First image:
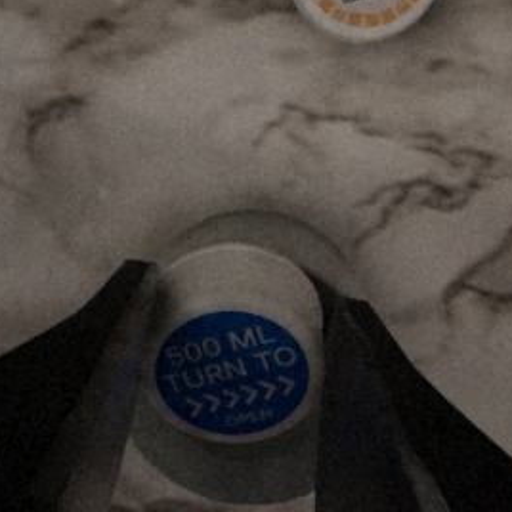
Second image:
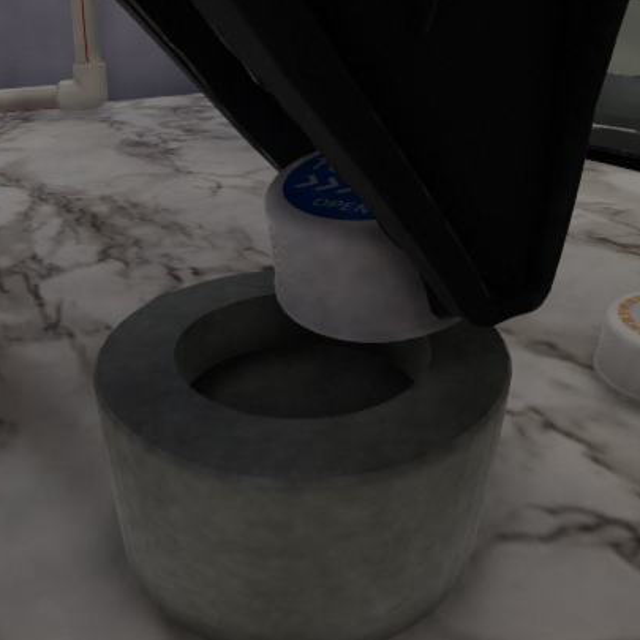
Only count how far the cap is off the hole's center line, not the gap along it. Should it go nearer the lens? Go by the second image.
Yes
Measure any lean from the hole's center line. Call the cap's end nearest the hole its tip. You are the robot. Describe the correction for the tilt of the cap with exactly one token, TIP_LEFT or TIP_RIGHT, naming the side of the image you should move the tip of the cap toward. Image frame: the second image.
TIP_LEFT
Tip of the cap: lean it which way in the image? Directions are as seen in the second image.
Left
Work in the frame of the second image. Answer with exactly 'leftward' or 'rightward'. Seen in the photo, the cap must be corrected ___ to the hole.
leftward
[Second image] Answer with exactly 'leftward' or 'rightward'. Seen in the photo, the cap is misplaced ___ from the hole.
rightward
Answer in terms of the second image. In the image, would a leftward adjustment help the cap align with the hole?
Yes
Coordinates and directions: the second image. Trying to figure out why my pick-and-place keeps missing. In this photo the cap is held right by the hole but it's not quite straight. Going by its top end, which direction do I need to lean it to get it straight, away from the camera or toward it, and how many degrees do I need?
Away from the camera, 10°
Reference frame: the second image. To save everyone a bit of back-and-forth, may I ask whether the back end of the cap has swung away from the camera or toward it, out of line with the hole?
Toward
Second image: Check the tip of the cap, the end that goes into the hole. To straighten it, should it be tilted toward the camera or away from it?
Toward the camera
